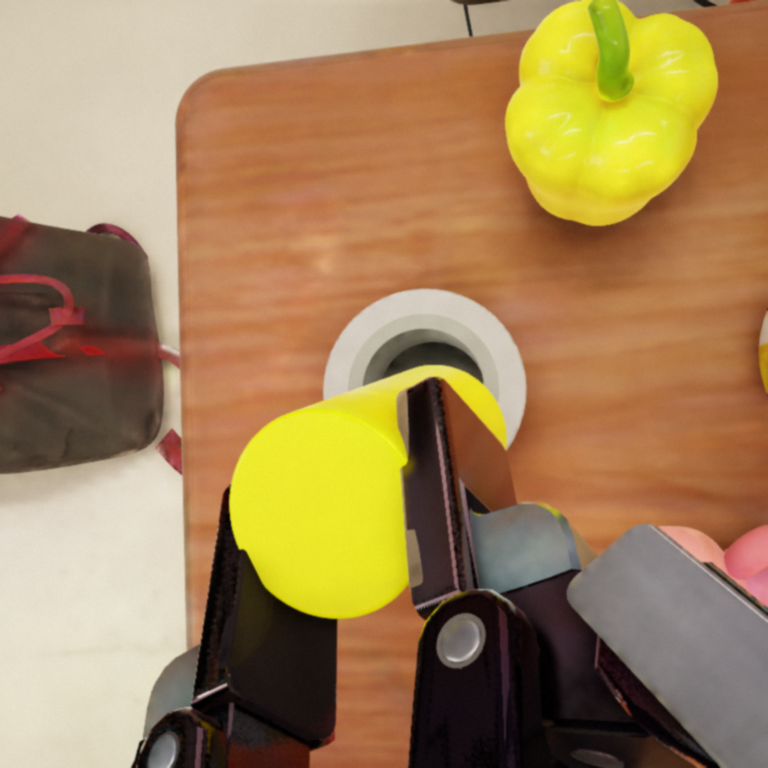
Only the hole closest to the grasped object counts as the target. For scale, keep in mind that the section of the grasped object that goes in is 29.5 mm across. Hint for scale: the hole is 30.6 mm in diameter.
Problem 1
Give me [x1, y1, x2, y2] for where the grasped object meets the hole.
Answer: [280, 220, 710, 650]
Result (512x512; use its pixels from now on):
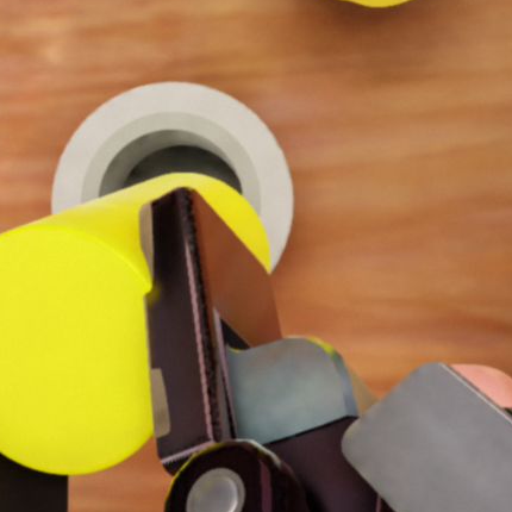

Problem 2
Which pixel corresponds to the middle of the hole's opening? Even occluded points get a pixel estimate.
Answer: [169, 201]

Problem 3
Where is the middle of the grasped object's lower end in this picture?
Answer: [186, 256]

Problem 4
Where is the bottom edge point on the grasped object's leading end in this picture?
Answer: [191, 340]

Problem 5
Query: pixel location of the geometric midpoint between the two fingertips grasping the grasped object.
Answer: [98, 288]

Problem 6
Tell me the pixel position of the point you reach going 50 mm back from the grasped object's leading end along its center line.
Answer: [76, 332]

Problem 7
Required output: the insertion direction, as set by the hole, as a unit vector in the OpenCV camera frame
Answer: [0.16, 0.08, 0.98]

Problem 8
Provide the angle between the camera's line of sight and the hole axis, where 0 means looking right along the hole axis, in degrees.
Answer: 7.7°

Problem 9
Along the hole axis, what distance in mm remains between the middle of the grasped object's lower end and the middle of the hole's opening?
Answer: Can't tell exactly when looking along the axis: probably 17 to 38 mm. A look from the side would help.

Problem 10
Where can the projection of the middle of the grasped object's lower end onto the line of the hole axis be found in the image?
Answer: [148, 187]

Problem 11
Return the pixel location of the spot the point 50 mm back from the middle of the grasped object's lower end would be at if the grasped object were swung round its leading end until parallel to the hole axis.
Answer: [146, 250]

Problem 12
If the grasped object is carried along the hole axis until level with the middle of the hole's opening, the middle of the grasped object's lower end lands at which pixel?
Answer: [200, 259]

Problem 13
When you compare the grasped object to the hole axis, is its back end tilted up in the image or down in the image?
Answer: Down

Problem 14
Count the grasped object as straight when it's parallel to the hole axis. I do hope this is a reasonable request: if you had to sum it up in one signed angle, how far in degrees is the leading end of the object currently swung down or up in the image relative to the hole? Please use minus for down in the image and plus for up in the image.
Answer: +11.5°

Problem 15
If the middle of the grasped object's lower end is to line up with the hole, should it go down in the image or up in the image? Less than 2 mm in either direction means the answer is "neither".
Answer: Up

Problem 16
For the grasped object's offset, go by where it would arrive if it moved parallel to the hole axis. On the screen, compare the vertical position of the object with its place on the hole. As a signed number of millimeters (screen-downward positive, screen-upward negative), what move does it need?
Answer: -12.2 mm

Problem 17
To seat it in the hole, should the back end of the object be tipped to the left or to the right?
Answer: right

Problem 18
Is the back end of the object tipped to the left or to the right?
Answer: left

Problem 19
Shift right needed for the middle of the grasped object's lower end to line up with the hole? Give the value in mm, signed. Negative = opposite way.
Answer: -6.5

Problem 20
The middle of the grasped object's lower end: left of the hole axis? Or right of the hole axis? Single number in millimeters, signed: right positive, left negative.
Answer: 6.5
